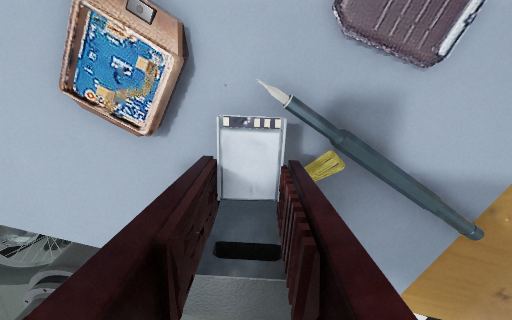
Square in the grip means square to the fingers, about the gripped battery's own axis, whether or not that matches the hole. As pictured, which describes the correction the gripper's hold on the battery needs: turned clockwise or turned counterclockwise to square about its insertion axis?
It needs to be turned clockwise.
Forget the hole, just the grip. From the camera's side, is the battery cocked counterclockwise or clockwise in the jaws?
counterclockwise
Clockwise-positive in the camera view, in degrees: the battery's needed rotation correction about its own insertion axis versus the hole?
3°
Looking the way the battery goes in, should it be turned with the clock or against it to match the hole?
With it
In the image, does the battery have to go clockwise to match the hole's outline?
Yes.
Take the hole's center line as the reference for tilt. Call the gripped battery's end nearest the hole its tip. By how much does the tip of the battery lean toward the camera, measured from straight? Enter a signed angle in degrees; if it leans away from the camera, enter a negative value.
9°
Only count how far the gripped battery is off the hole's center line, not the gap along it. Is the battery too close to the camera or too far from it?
Too far
